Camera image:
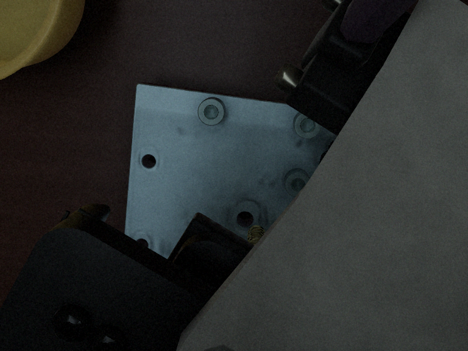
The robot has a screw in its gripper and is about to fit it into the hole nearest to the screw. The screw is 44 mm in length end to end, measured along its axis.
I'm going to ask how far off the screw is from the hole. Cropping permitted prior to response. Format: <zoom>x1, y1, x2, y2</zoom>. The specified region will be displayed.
<zoom>210, 180, 310, 280</zoom>
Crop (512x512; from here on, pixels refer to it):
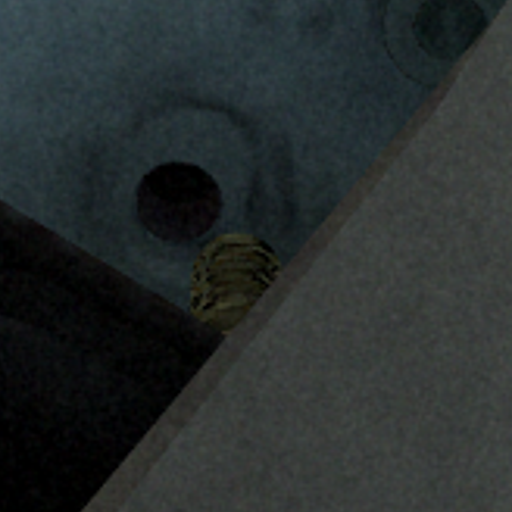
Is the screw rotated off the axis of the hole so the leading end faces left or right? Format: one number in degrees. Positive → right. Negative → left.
0
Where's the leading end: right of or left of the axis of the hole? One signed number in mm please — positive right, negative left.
6.0
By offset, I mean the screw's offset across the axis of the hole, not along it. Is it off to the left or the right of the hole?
right
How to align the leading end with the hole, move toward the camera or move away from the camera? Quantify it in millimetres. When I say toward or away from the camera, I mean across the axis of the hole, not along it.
away, 4.4 mm
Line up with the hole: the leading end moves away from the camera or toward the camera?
away
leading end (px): (241, 269)
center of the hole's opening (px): (177, 204)
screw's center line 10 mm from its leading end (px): (239, 310)
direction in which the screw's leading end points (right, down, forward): [0.06, -0.23, 0.97]
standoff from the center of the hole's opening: 29.2 mm
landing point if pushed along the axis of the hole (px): (242, 164)
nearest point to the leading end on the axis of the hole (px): (168, 313)
